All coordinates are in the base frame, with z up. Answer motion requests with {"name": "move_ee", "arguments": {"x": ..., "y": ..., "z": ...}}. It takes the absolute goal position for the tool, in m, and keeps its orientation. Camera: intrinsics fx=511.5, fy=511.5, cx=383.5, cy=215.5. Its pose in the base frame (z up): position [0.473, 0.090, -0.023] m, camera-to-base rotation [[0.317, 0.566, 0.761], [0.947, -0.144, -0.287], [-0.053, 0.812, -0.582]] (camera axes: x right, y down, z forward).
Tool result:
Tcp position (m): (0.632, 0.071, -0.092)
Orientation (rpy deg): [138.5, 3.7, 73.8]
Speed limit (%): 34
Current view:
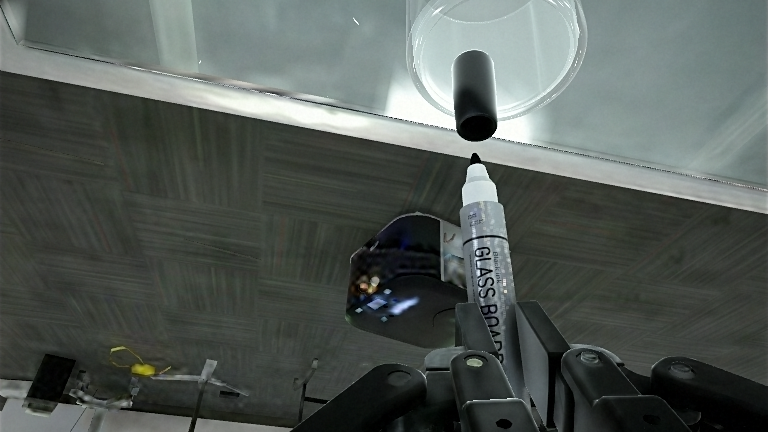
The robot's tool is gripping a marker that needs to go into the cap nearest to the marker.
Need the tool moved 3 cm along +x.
{"name": "move_ee", "arguments": {"x": 0.662, "y": 0.071, "z": -0.092}}
